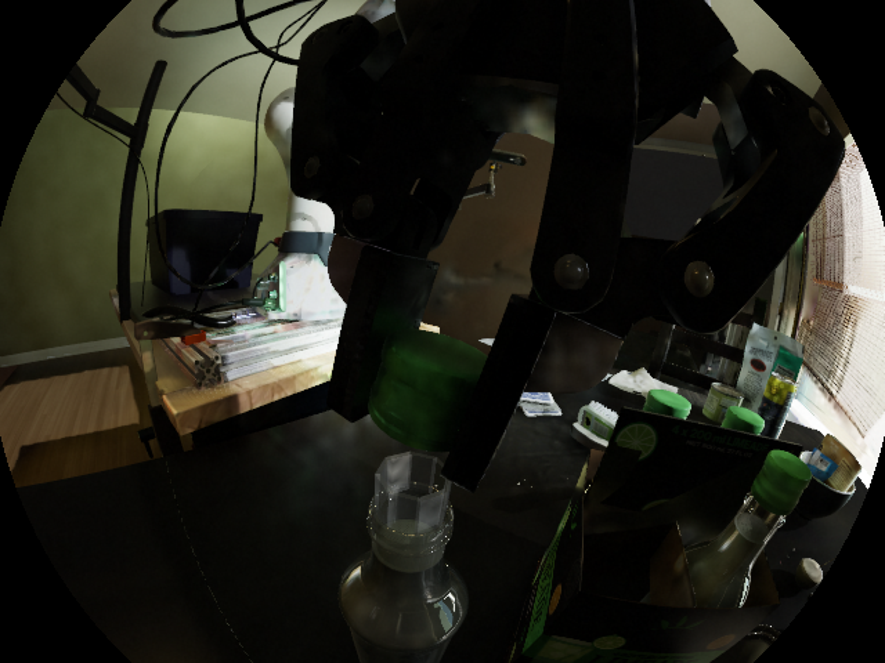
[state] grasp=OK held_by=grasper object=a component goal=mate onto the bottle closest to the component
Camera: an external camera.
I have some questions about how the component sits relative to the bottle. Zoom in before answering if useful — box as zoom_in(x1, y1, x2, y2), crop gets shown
zoom_in(270, 300, 530, 560)
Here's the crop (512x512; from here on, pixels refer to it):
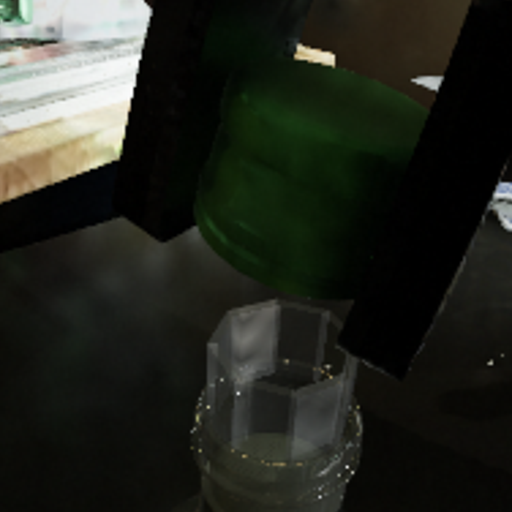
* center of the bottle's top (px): (285,343)
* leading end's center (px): (298,233)
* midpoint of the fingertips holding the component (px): (282,263)
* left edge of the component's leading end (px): (194,201)
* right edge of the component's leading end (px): (398,260)
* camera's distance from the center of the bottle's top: 8.3 cm
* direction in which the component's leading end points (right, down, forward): [-0.31, 0.92, 0.24]
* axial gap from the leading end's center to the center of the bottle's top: 17.4 mm
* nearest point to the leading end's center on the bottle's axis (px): (297,231)
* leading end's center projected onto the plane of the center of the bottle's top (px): (286,345)

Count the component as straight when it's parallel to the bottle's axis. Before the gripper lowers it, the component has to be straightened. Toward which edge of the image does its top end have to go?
Left

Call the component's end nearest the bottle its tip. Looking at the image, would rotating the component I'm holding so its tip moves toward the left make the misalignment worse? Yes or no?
Yes
